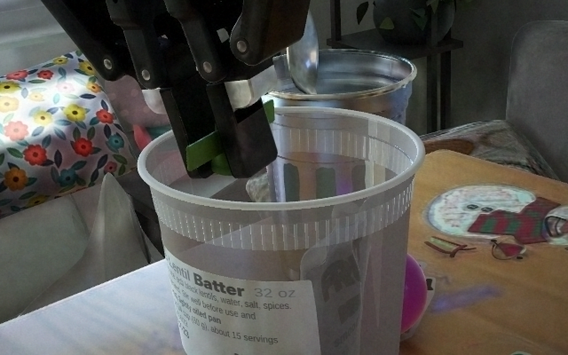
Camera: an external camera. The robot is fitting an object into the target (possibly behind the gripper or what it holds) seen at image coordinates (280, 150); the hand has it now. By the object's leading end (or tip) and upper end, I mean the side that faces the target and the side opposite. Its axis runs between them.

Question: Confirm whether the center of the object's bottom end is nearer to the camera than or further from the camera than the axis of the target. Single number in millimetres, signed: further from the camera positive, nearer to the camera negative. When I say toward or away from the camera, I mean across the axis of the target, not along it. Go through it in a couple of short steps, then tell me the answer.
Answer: Leading end at x=235, y=168, target at x=280, y=150
Gap along the axis ≈ 2.8 mm
Pushed straight in, it lands at x=235, y=175
Its miss has a component of 22.1 px nearer to the camera
Scale that way ≈ 0.87 px/mm
Offset = 22.1 / 0.87 = 25.4 mm
So: -25.4
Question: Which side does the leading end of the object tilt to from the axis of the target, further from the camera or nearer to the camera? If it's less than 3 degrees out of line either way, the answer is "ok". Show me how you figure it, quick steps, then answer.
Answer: Leading end at x=235, y=168
10 mm back along its center line: x=233, y=143
If it were straight, that would be at x=233, y=143
The difference has a component of 0.2 px further from the camera
At about 0.87 px/mm, that's 0.2 / 0.87 = 0.2 mm
Its upper end leans asin(0.2 / 10) = 1° that way, so its leading end points nearer to the camera
So: ok
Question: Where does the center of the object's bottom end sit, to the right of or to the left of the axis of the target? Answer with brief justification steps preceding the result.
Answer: Leading end at x=235, y=168, target at x=280, y=150
Gap along the axis ≈ 2.8 mm
Pushed straight in, it lands at x=235, y=175
Its miss has a component of 46.2 px to the left
Scale that way ≈ 2.53 px/mm
Offset = 46.2 / 2.53 = 18.3 mm
So: left
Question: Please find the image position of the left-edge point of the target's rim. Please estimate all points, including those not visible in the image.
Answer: x=143, y=158
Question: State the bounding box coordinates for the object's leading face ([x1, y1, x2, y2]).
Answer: [211, 160, 258, 176]
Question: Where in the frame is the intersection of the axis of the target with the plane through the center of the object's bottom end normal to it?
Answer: x=280, y=143
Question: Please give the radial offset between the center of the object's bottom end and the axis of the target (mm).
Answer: 31.2
